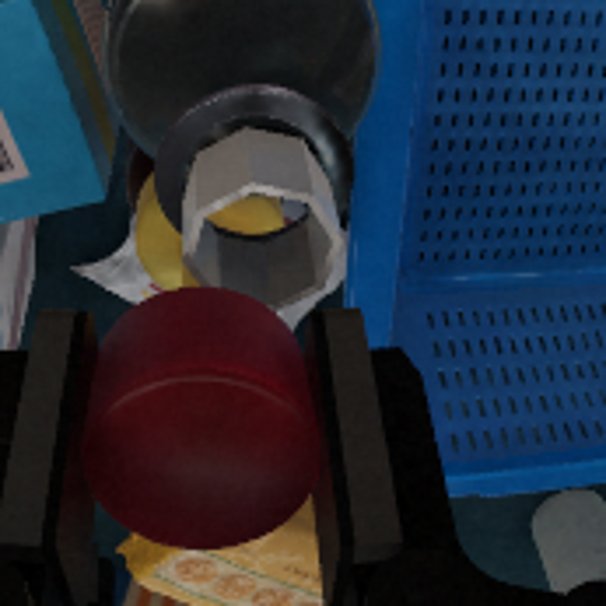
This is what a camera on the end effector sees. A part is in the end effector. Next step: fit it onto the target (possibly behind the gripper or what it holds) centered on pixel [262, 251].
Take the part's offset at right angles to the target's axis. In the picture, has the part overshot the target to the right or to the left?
It has overshot to the left.

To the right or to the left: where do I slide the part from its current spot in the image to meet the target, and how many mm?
To the right, 9.9 mm

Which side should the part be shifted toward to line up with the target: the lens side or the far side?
the lens side

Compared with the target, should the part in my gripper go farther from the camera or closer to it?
It should go closer to the camera.

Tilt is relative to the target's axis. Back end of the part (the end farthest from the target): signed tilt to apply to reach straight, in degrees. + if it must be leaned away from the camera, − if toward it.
11°
